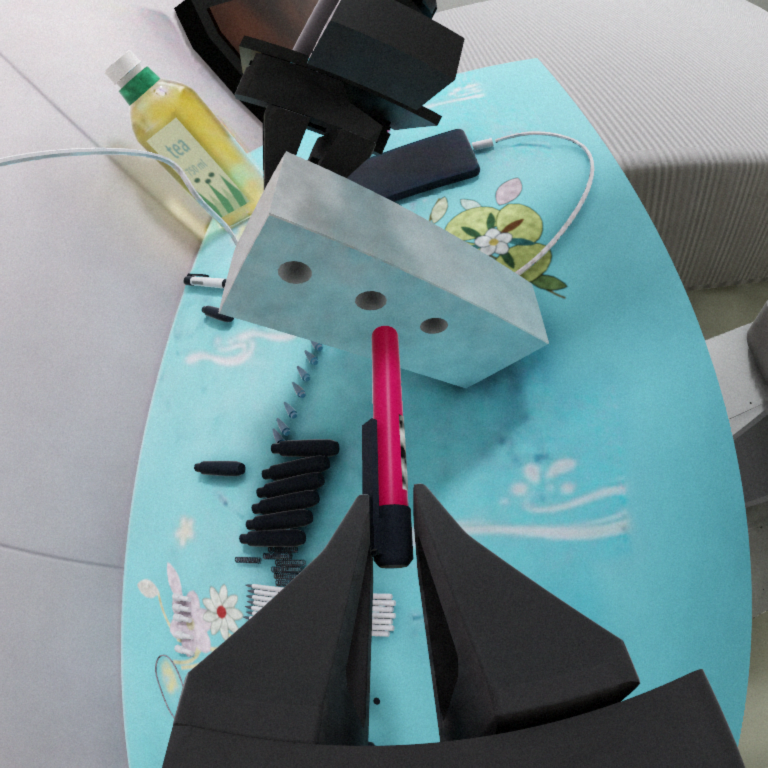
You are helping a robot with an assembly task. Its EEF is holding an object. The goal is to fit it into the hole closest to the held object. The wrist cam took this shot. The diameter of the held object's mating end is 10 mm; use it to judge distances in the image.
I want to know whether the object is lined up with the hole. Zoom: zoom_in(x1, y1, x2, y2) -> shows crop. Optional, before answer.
zoom_in(260, 230, 470, 440)
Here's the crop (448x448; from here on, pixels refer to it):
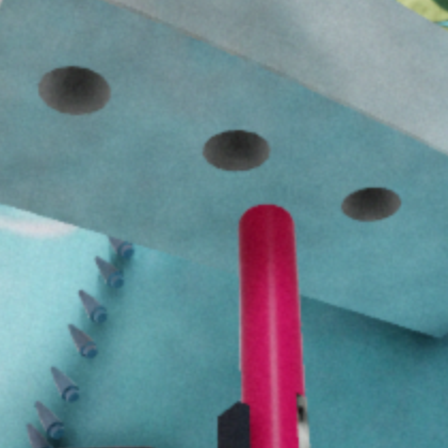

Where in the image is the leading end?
[266, 221]

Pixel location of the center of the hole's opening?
[236, 151]

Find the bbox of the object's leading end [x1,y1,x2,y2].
[238, 202, 293, 239]

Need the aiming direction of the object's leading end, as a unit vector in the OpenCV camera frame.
[-0.03, -0.83, 0.56]

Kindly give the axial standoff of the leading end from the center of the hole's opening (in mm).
17

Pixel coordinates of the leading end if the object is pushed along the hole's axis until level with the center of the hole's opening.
[263, 144]

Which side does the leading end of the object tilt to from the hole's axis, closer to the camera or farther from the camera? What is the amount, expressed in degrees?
8.0° farther

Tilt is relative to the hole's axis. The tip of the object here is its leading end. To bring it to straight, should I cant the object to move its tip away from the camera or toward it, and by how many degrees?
Tip toward the camera, 8.0°

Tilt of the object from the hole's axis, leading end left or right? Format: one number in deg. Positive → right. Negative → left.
0.1

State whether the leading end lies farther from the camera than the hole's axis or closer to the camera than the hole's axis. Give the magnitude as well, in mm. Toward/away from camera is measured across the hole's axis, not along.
2 mm closer

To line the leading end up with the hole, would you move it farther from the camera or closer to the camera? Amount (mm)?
2 mm farther
